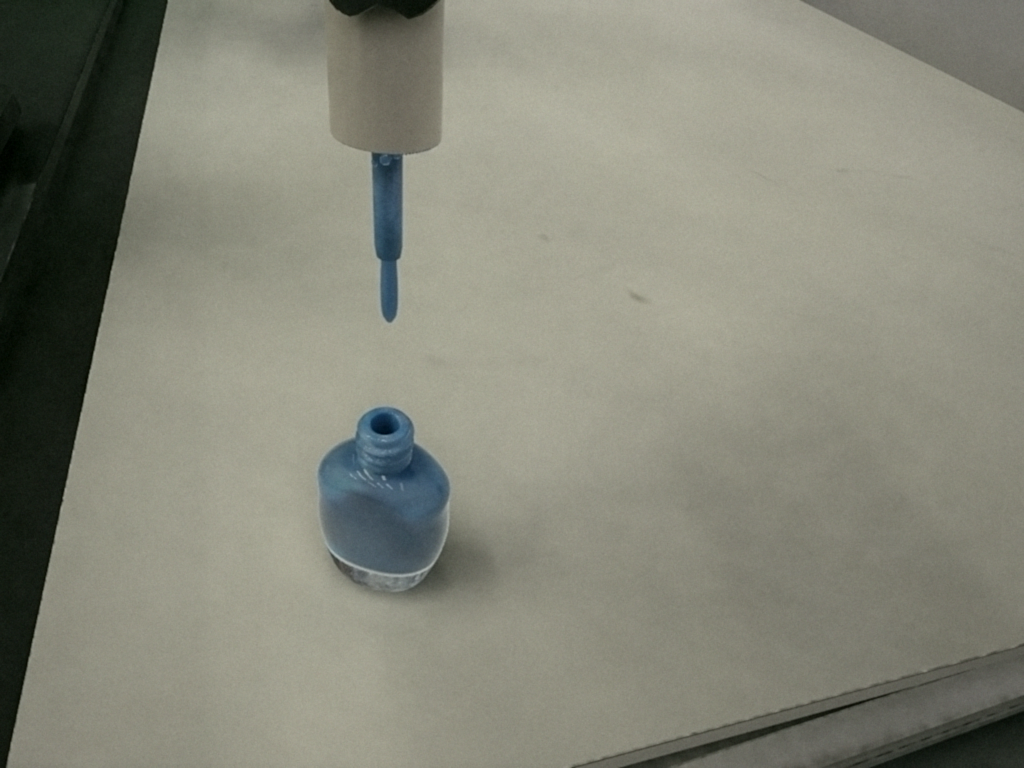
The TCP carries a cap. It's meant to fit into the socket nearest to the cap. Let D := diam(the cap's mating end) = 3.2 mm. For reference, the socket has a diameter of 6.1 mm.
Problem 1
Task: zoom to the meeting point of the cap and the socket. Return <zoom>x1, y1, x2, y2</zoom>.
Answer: <zoom>230, 190, 560, 520</zoom>
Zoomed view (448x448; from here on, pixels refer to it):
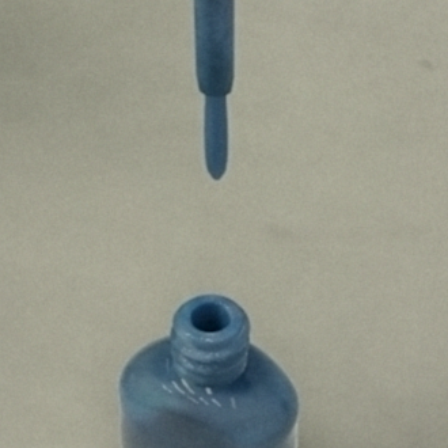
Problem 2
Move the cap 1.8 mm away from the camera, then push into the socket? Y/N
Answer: No. Swing the cap's rear end 3° towards the camera, pivoting on its lower end. Then make that move, and push it straight in.
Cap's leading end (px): [216, 177]
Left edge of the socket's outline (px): [190, 316]
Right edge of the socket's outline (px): [230, 317]
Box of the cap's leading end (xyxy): [206, 171, 227, 183]
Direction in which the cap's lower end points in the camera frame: [-0.11, 0.76, 0.64]
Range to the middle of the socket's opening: 14.5 cm
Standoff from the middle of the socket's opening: 29.7 mm
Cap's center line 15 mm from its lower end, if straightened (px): [218, 82]
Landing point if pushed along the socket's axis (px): [214, 325]
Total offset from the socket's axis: 1.9 mm
